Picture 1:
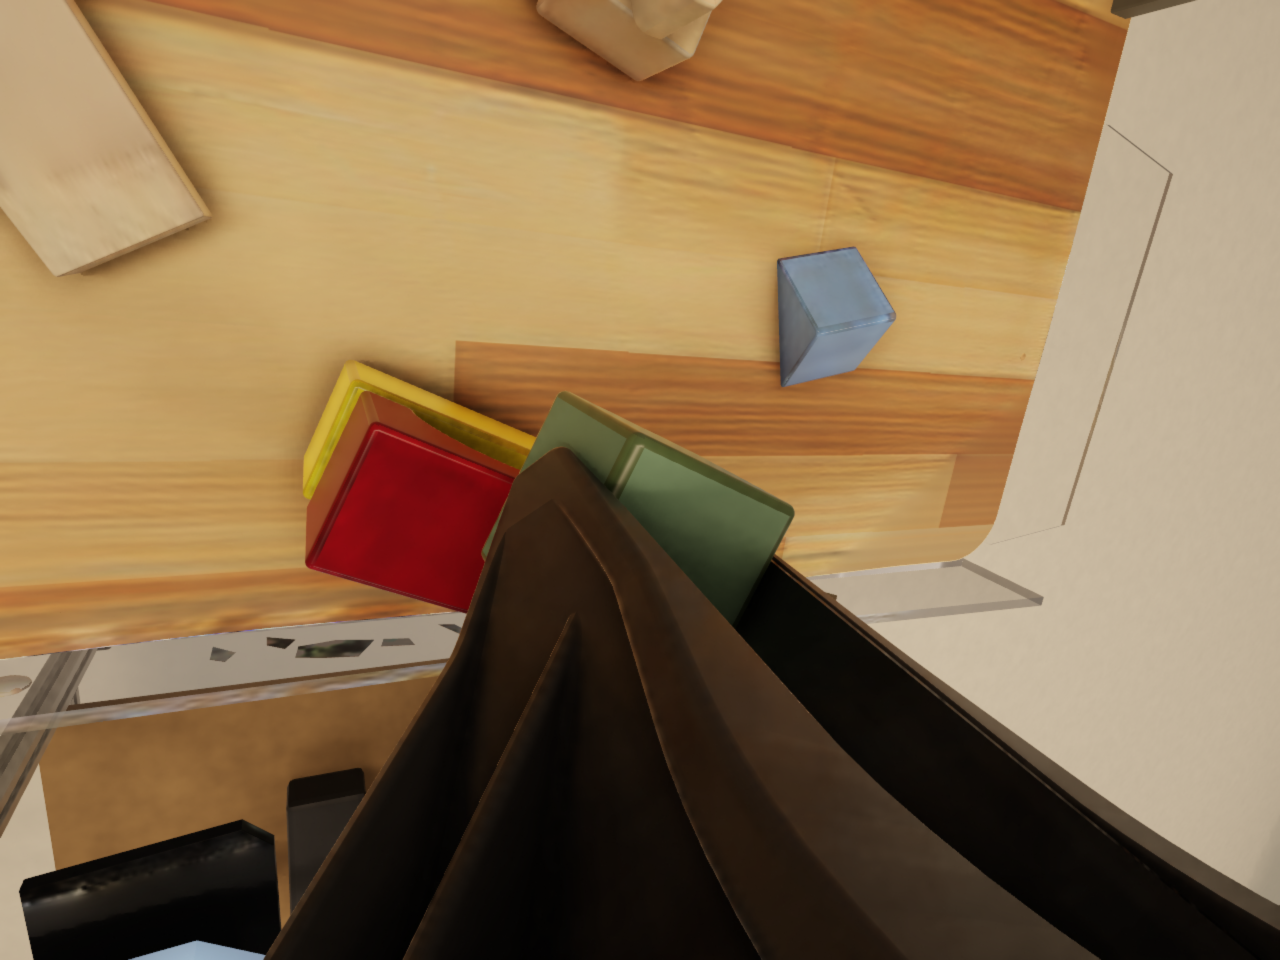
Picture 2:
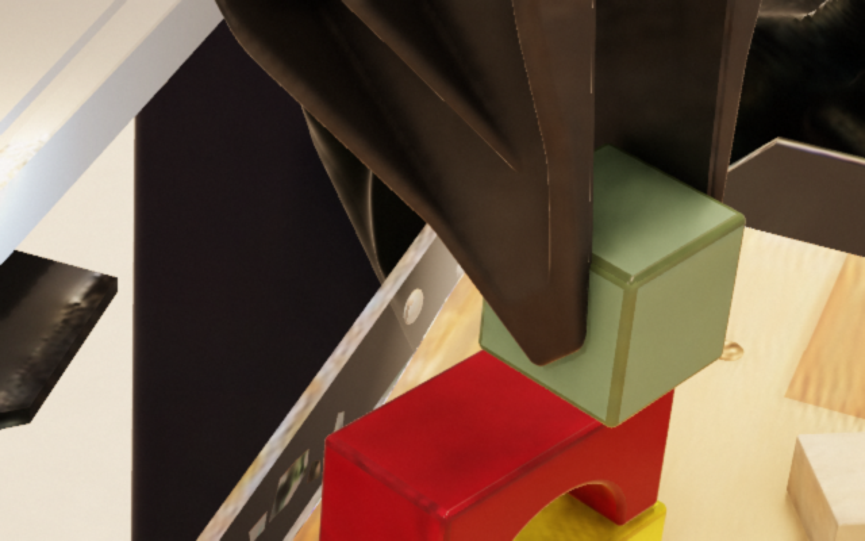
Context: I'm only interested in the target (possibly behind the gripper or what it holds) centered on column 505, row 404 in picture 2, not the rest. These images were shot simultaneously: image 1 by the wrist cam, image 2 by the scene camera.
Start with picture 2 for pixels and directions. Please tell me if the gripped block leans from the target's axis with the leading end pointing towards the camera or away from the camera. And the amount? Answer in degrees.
away, 1°
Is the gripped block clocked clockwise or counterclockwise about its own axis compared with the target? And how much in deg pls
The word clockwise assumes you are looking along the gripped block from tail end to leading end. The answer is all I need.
0°
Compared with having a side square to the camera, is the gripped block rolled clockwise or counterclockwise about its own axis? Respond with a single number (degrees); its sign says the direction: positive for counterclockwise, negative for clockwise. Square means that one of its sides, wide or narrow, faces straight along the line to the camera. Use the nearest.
-35
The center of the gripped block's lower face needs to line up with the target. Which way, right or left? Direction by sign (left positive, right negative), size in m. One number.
0.0147
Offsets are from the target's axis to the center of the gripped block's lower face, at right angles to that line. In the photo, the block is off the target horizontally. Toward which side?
The right side
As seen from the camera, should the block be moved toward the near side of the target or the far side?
far
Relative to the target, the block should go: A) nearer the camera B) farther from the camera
B
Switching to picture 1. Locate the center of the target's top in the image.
(494, 549)
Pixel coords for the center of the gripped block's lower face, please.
(593, 501)
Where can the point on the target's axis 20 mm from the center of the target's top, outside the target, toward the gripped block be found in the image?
(520, 595)
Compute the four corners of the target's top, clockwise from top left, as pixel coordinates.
(373, 420), (650, 533), (588, 651), (302, 569)
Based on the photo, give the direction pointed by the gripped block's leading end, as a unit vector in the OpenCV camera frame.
[-0.43, -0.30, 0.85]
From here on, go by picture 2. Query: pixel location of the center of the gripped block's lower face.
(600, 354)
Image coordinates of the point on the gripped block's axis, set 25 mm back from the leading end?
(617, 228)
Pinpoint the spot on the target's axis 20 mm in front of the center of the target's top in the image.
(516, 309)
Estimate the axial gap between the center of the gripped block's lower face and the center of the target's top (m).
0.0231 m
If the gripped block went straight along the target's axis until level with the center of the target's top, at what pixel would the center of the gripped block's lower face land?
(584, 465)
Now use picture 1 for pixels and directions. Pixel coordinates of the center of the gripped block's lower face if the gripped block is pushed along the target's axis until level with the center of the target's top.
(551, 462)
